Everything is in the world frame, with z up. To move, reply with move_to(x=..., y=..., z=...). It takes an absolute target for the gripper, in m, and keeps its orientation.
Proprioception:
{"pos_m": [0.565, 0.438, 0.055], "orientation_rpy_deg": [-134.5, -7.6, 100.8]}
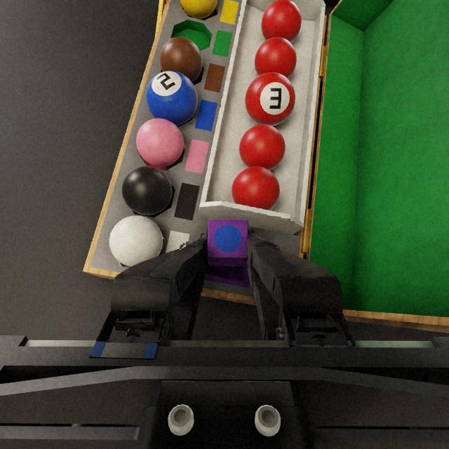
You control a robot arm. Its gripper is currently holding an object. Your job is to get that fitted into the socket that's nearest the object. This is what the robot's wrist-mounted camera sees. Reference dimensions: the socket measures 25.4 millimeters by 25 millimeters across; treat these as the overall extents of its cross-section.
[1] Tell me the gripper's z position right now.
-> 0.055 m
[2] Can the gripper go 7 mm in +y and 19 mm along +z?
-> move_to(x=0.565, y=0.445, z=0.074)
